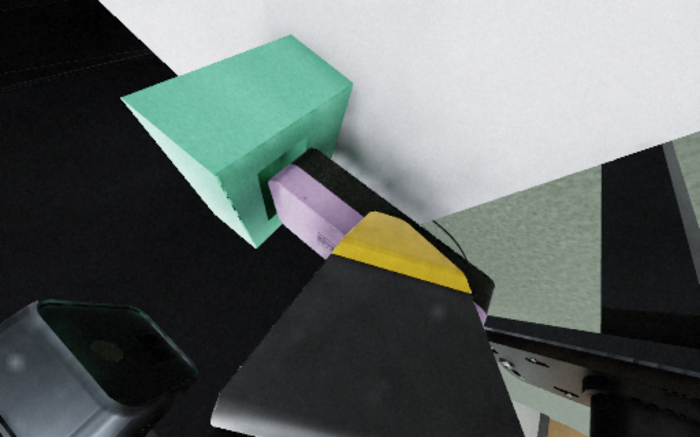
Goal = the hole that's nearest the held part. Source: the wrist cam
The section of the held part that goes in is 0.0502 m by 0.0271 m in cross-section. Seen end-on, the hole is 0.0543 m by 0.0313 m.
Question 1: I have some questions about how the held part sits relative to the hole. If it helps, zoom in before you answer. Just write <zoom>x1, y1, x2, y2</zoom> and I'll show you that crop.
<zoom>210, 100, 380, 270</zoom>
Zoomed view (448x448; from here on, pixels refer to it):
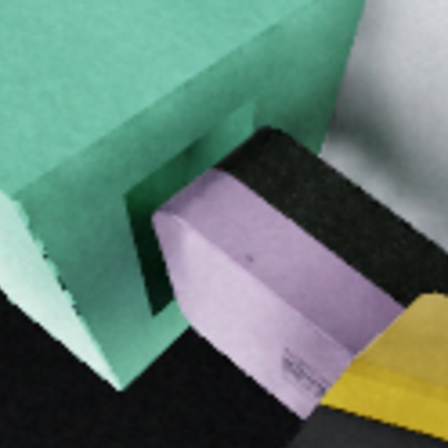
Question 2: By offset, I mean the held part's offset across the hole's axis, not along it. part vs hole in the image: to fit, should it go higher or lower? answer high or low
low
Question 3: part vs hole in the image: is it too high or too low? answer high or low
high
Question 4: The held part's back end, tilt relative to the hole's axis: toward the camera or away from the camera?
Toward
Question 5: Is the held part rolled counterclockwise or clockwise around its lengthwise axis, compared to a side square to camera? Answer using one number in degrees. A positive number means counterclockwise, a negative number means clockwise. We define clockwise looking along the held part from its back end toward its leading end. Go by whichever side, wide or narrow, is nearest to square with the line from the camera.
-24
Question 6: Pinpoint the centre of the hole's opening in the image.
(196, 223)
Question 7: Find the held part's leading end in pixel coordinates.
(210, 225)
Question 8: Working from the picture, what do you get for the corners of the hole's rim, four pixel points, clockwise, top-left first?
(122, 193), (256, 95), (239, 240), (152, 318)
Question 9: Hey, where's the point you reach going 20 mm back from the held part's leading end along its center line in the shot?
(281, 280)
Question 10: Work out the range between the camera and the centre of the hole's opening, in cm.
12.3 cm
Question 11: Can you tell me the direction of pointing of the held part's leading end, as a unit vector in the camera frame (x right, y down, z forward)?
[-0.78, -0.61, 0.14]
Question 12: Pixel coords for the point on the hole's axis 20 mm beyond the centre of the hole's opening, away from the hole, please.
(268, 281)
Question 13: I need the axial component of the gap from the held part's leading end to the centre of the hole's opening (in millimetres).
2.4
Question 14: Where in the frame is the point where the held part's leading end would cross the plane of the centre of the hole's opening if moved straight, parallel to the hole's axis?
(201, 218)
